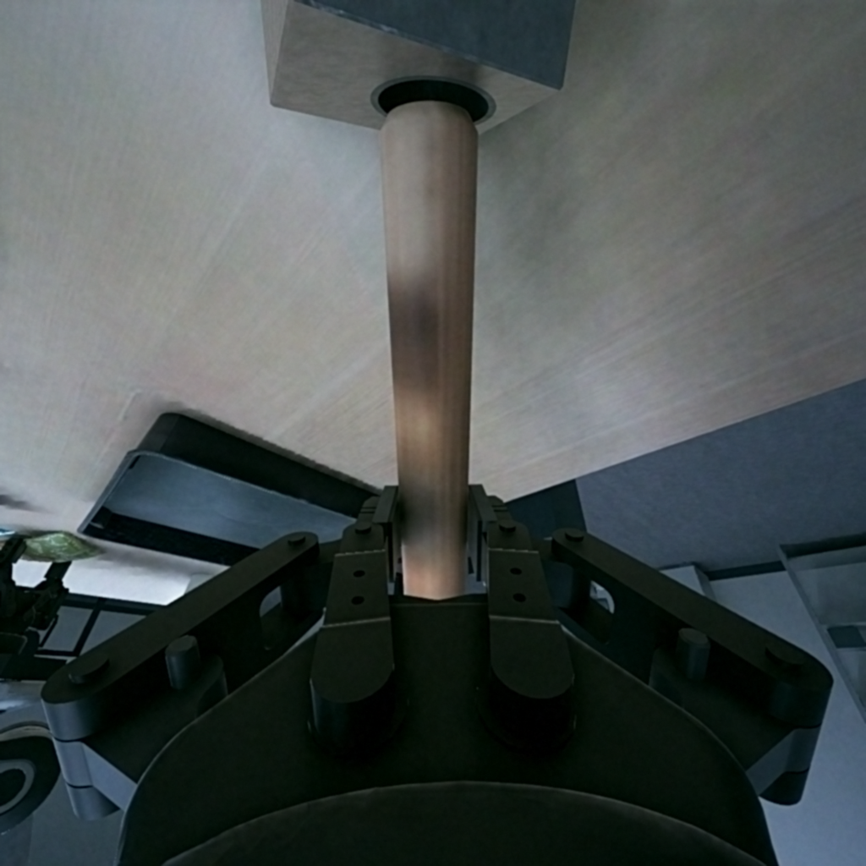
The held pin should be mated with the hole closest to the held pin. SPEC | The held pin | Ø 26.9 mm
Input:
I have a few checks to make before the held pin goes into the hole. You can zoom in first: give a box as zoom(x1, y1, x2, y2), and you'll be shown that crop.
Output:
zoom(170, 0, 680, 510)
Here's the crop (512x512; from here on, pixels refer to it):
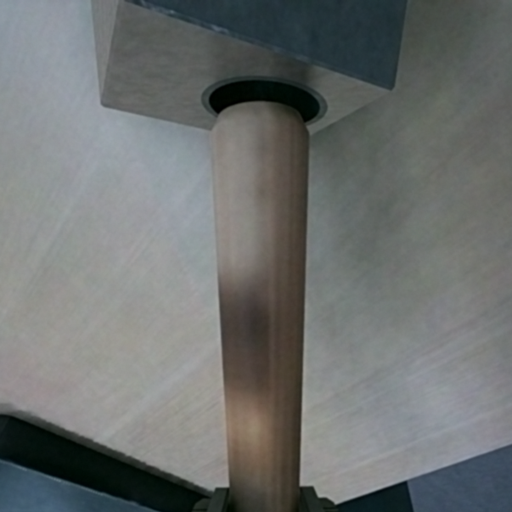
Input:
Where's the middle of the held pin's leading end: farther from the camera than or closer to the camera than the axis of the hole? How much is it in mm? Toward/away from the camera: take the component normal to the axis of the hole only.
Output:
farther, 2.9 mm
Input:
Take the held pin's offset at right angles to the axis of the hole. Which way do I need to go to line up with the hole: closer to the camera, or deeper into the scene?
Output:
Closer to the camera.
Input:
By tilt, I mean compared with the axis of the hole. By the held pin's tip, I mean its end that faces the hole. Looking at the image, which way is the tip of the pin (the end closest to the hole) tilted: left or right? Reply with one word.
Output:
left
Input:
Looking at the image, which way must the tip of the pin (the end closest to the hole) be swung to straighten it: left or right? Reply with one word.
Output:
right
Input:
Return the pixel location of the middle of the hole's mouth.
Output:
[264, 107]
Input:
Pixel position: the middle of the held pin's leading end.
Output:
[259, 119]
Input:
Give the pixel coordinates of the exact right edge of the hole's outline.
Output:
[319, 111]
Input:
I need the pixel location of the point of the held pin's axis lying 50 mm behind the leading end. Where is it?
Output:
[262, 315]
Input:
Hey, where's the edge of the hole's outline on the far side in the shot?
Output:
[263, 127]
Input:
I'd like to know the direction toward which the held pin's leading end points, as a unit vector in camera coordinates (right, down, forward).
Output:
[-0.01, -0.92, -0.39]
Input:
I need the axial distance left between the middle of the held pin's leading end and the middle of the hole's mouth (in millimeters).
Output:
1.7 mm
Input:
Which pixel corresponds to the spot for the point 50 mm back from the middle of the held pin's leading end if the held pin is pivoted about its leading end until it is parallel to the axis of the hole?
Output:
[251, 315]
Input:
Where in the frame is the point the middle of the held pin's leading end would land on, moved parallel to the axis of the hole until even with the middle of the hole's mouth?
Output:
[259, 111]
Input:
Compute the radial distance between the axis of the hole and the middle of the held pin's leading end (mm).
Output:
3.1 mm
